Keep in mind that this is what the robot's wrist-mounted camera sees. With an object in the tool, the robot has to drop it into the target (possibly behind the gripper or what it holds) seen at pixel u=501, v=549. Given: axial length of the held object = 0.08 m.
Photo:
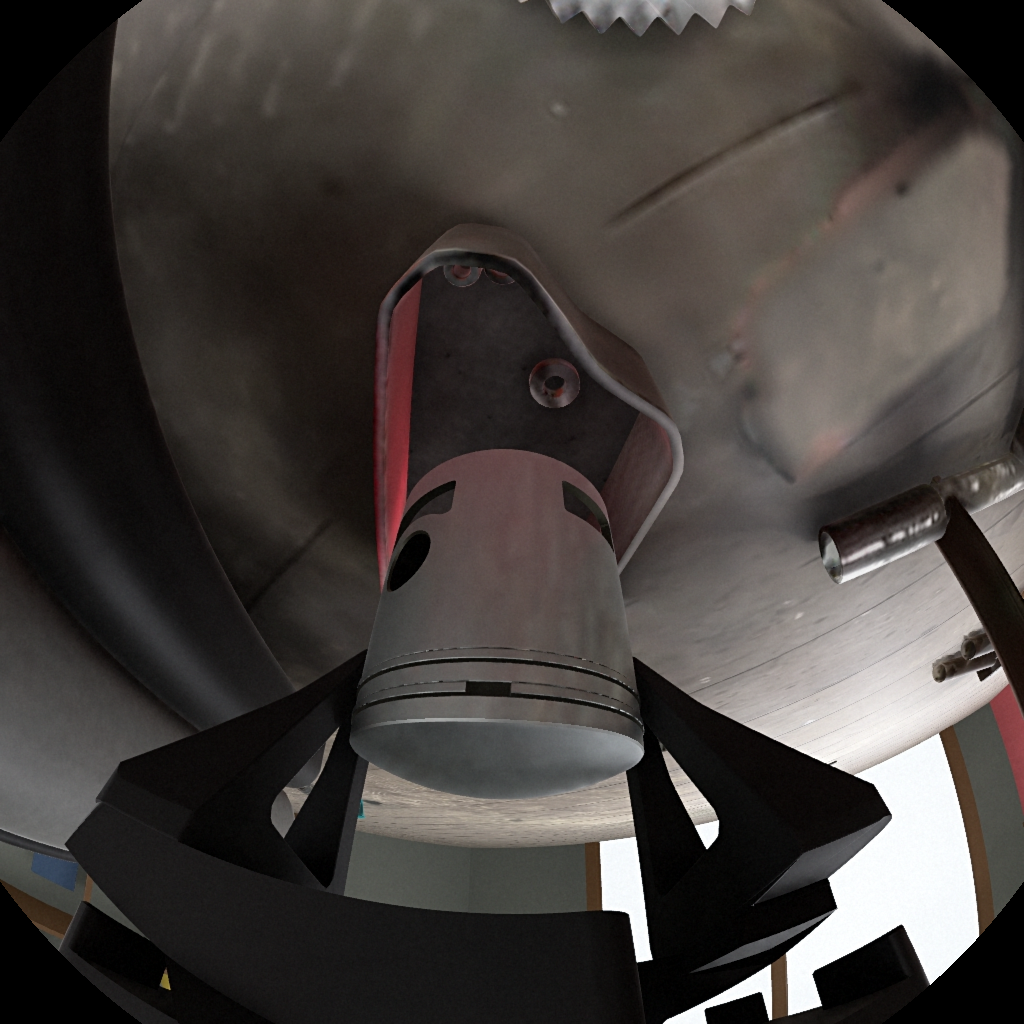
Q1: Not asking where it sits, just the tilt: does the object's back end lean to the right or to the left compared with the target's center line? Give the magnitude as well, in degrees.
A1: 0.6° left
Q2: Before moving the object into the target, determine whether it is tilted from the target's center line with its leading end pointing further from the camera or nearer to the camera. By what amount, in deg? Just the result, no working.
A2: 0.1° further
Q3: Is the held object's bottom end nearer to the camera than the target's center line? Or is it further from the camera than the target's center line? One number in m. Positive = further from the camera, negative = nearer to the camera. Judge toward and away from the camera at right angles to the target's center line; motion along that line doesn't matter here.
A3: -0.0108
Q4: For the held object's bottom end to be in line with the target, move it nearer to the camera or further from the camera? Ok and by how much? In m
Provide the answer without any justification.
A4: 0.0108 m further
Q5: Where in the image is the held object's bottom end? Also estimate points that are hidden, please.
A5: (505, 533)
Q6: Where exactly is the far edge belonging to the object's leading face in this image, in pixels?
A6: (503, 594)
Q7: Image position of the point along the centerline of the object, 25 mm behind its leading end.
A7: (502, 597)
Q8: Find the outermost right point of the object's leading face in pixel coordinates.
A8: (606, 537)
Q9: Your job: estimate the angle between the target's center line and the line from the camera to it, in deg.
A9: 48.5
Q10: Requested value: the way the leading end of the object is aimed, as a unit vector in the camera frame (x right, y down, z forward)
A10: [0.02, -0.69, 0.73]
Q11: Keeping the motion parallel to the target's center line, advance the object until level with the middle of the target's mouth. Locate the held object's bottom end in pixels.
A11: (505, 527)
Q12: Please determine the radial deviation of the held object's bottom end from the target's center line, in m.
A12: 0.0109
